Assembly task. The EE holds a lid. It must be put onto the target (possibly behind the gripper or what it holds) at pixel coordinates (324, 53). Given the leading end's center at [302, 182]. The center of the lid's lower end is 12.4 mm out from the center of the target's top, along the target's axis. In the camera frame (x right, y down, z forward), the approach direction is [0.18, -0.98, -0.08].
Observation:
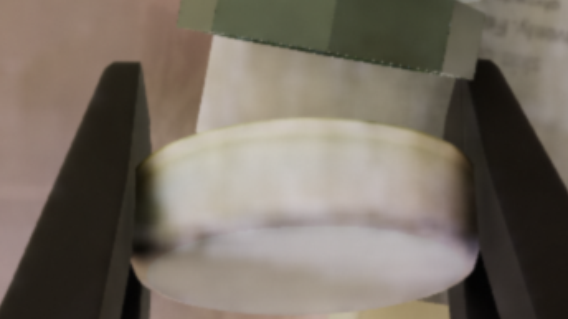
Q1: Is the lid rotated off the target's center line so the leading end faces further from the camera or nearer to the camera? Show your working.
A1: If it were straight, the lid would be seen about 95° from end-on
It's seen about 70° from end-on
Its tail end leans 95 - 70 = 25° nearer to the camera, so its leading end points further from the camera
Answer: further
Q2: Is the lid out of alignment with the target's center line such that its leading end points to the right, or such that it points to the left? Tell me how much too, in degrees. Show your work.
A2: Leading end at [302, 182]
10 mm back along its center line: [305, 284]
If it were straight, that would be at [283, 285]
The difference has a component of 20.5 px to the right
At about 10.62 px/mm, that's 20.5 / 10.62 = 1.9 mm
Its tail end leans asin(1.9 / 10) = 11° that way, so its leading end points to the left
Answer: 11° left
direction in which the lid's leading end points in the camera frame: [-0.02, -0.93, 0.36]
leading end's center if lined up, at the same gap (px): [300, 186]
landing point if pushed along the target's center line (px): [325, 54]
